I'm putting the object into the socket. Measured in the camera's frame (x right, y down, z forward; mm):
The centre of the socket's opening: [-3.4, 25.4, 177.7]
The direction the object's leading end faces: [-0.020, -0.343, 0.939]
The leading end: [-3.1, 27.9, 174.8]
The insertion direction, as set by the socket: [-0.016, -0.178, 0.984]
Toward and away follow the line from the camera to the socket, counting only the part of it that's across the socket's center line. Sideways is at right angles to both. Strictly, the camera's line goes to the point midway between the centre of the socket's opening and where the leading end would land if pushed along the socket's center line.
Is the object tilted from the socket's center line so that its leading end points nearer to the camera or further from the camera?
nearer

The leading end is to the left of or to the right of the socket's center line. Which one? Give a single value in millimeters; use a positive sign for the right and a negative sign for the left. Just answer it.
0.3

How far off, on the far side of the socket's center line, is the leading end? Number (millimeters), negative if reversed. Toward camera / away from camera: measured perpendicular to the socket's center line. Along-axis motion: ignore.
2.0
